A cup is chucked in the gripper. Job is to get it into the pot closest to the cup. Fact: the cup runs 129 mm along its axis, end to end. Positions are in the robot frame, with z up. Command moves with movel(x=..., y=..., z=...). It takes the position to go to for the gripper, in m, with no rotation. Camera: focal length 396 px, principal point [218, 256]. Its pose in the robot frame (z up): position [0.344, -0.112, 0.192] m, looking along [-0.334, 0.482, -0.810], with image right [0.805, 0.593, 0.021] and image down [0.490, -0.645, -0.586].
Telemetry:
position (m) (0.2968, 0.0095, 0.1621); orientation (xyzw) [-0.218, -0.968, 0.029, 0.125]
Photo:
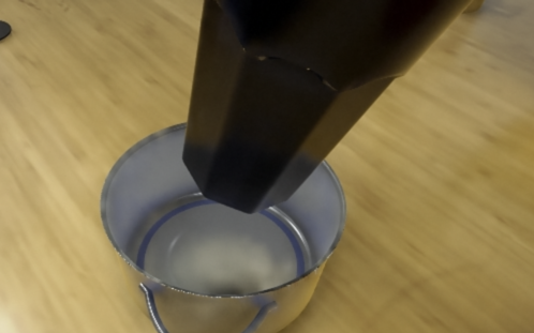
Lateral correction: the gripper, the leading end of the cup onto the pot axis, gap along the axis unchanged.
movel(x=0.2950, y=-0.0009, z=0.1621)

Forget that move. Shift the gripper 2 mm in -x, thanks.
movel(x=0.2948, y=0.0095, z=0.1621)
